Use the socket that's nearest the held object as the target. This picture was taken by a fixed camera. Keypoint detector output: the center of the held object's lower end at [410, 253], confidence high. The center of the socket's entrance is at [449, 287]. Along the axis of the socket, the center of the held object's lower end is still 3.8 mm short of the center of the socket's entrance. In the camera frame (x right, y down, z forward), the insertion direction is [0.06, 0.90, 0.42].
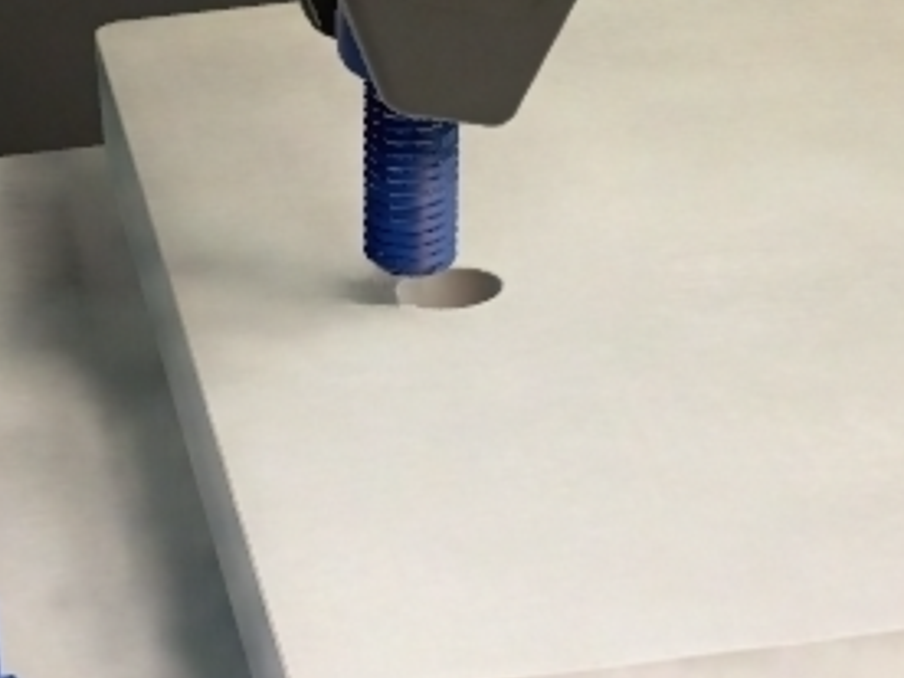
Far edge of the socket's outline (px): [447, 267]
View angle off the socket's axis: 67°

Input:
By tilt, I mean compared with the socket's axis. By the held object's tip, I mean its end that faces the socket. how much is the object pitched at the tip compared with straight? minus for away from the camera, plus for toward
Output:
-11°

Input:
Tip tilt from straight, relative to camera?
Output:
11° away from the camera.
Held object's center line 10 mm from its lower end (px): [411, 154]
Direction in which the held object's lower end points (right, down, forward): [-0.02, 0.81, 0.59]
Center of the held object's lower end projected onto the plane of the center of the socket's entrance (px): [413, 294]
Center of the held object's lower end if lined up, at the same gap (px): [446, 246]

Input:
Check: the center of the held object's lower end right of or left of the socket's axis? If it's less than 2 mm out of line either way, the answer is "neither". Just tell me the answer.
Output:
Left

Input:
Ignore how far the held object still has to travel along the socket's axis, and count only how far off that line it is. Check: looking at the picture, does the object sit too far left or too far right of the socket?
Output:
Too far left
